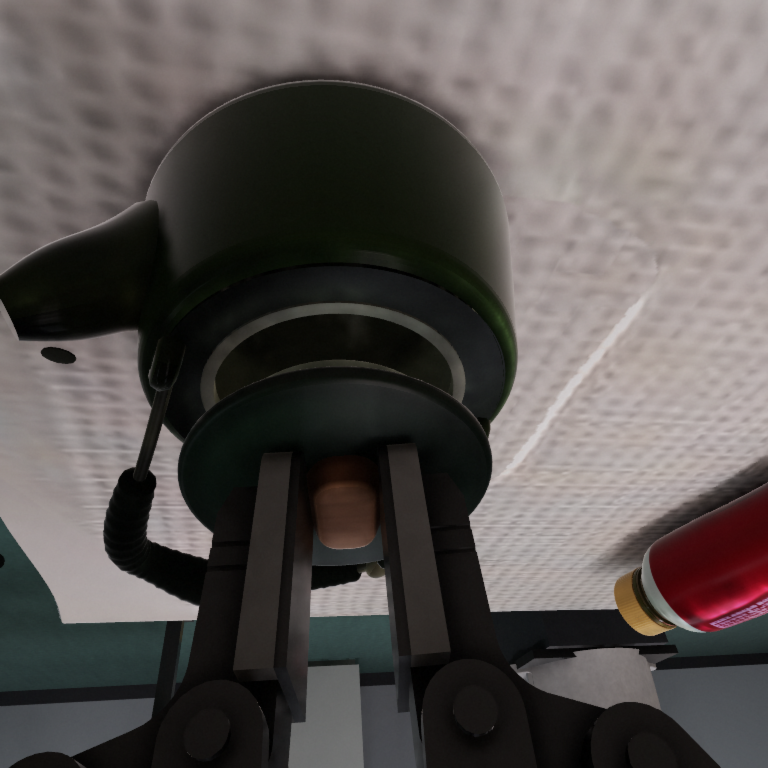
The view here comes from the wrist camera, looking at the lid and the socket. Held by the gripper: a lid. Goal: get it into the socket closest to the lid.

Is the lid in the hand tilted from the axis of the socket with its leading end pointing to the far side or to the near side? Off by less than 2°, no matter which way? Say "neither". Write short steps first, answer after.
Leading end at (338, 439)
20 mm back along its center line: (339, 519)
If it were straight, that would be at (341, 525)
The difference has a component of 5.6 px to the near side
At about 2.31 px/mm, that's 5.6 / 2.31 = 2.4 mm
Its back end leans asin(2.4 / 20) = 7° that way, so its leading end points to the far side
Answer: Far side
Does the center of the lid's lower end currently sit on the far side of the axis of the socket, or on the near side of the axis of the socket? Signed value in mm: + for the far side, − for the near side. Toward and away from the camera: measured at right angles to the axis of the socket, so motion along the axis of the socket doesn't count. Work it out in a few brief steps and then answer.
Leading end at (338, 439), socket at (336, 401)
Gap along the axis ≈ 10.5 mm
Pushed straight in, it lands at (336, 400)
Its miss has a component of 0.6 px to the near side
Scale that way ≈ 2.69 px/mm
Offset = 0.6 / 2.69 = 0.2 mm
Answer: -0.2
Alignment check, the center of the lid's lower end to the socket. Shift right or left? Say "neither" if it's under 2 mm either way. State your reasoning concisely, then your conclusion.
Leading end at (338, 439), socket at (336, 401)
Gap along the axis ≈ 10.5 mm
Pushed straight in, it lands at (336, 400)
Its miss has a component of 0.8 px right
Scale that way ≈ 4.4 px/mm
Offset = 0.8 / 4.4 = 0.2 mm
Answer: neither
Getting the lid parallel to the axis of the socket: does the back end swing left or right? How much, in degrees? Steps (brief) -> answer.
Leading end at (338, 439)
20 mm back along its center line: (339, 519)
If it were straight, that would be at (341, 525)
The difference has a component of 1.0 px left
At about 5.25 px/mm, that's 1.0 / 5.25 = 0.2 mm
Its back end leans asin(0.2 / 20) = 1° that way, so its leading end points right
Answer: 1° right
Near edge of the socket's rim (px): (333, 314)
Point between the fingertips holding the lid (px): (344, 510)
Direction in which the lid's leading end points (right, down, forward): [-0.08, -0.69, 0.72]
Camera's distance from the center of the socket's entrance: 12.6 cm
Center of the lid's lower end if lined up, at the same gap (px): (337, 439)
